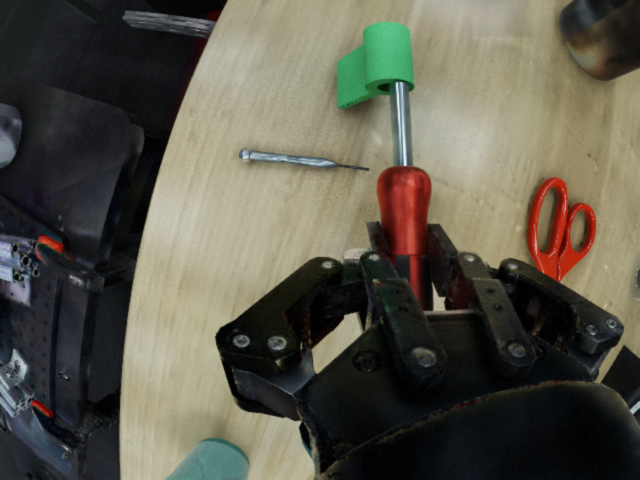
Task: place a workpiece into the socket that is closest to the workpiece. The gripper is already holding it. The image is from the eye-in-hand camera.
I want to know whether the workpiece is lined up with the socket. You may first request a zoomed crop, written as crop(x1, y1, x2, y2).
crop(340, 60, 440, 160)
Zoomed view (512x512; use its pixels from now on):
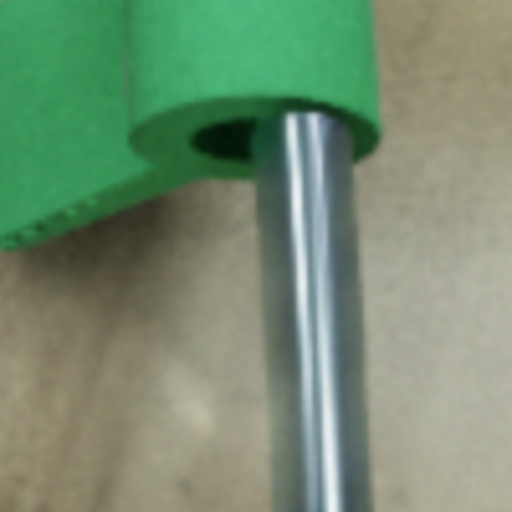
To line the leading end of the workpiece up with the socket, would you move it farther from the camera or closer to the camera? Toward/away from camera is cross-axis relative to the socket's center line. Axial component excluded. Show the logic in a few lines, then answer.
Leading end at [300, 133], socket at [254, 141]
Gap along the axis ≈ 1.6 mm
Pushed straight in, it lands at [300, 119]
Its miss has a component of 20.6 px closer to the camera
Scale that way ≈ 3.13 px/mm
Offset = 20.6 / 3.13 = 6.6 mm
Final answer: Farther
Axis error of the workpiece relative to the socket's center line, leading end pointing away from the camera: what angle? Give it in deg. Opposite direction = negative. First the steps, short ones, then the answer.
If it were straight, the workpiece would be seen about 69° from end-on
It's seen about 62° from end-on
Its back end leans 69 - 62 = 7° closer to the camera, so its leading end points farther from the camera
Final answer: 7
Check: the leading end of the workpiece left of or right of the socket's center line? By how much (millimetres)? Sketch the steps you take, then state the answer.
Leading end at [300, 133], socket at [254, 141]
Gap along the axis ≈ 1.6 mm
Pushed straight in, it lands at [300, 119]
Its miss has a component of 46.3 px right
Scale that way ≈ 9.0 px/mm
Offset = 46.3 / 9.0 = 5.1 mm
Final answer: Right, 5.1 mm
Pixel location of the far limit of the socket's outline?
[256, 162]
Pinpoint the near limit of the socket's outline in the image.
[252, 118]
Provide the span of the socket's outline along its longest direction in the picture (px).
129 px
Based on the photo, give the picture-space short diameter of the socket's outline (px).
44 px
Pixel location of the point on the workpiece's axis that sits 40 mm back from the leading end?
[322, 478]
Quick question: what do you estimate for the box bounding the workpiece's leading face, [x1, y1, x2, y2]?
[251, 110, 350, 154]
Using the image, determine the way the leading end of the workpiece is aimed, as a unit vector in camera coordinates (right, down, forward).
[0.00, -1.00, 0.02]
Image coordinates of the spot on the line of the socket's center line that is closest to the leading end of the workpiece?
[255, 153]
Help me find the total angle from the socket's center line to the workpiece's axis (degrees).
7°
